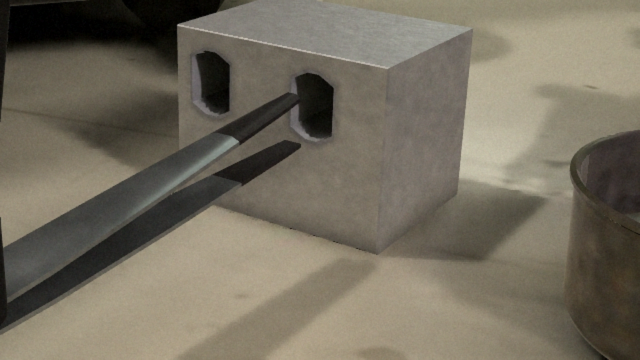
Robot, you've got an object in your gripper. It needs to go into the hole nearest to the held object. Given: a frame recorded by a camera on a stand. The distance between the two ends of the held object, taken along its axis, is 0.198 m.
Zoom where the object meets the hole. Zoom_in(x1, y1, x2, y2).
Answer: zoom_in(130, 20, 360, 250)
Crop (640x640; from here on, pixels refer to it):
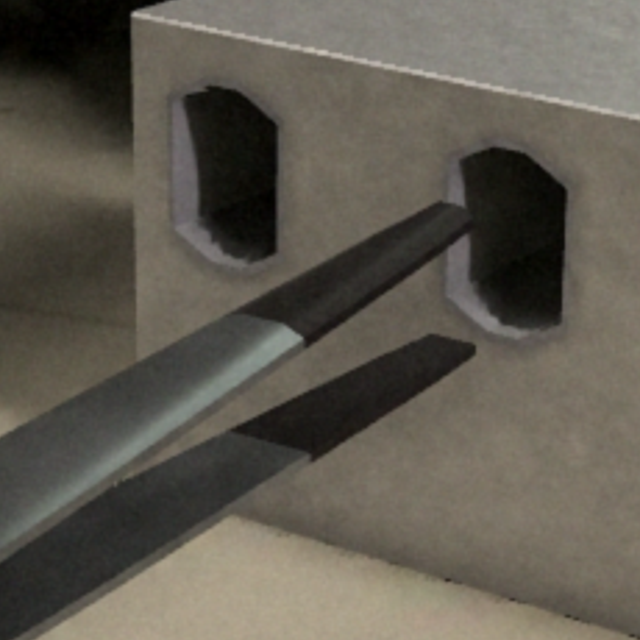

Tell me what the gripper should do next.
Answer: Tilt the object's rear end 3 degrees up in the image and 2 degrees towards the camera, pivoting on its leading end. Shift the object 2.5 mm away from the camera. Then slide it straight in.
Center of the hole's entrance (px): (505, 243)
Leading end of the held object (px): (452, 281)
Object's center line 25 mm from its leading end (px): (299, 371)
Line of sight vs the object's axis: 40 degrees
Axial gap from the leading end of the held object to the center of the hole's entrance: 13.9 mm
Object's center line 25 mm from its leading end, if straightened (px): (299, 355)
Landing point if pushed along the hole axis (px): (528, 244)
